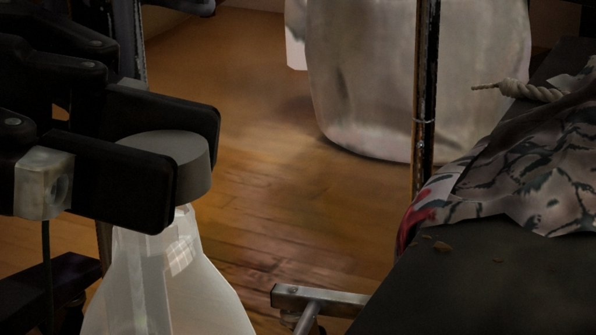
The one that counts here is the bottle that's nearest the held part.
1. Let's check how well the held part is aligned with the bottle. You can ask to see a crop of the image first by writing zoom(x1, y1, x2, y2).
zoom(60, 90, 240, 270)
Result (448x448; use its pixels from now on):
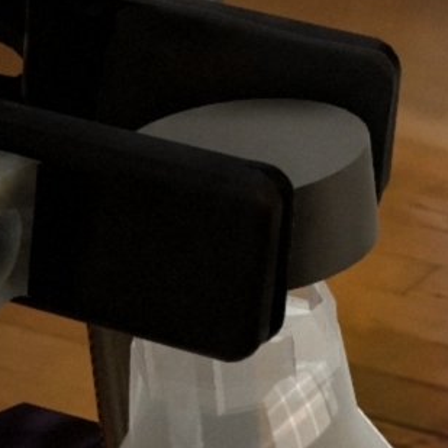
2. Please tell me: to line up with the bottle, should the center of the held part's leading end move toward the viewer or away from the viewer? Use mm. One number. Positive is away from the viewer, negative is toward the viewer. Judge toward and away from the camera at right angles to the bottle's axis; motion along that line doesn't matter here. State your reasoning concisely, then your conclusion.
Lower end at (252, 241), bottle at (232, 300)
Gap along the axis ≈ 8.8 mm
Pushed straight on, it lands at (259, 308)
Its miss has a component of 10.3 px toward the viewer
Scale that way ≈ 3.8 px/mm
Offset = 10.3 / 3.8 = 2.7 mm
=> +2.7
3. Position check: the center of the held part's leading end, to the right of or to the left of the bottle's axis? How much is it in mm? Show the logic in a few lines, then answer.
Lower end at (252, 241), bottle at (232, 300)
Gap along the axis ≈ 8.8 mm
Pushed straight on, it lands at (259, 308)
Its miss has a component of 26.0 px to the right
Scale that way ≈ 8.53 px/mm
Offset = 26.0 / 8.53 = 3.0 mm
=> right, 3.0 mm
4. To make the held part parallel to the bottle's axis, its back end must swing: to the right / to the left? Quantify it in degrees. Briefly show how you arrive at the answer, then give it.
Lower end at (252, 241)
10 mm back along its center line: (242, 163)
If it were straight, that would be at (245, 163)
The difference has a component of 3.0 px to the left
At about 8.79 px/mm, that's 3.0 / 8.79 = 0.3 mm
Its back end leans asin(0.3 / 10) = 2° that way, so its lower end points to the right
=> right, 2 degrees
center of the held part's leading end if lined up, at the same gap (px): (225, 234)
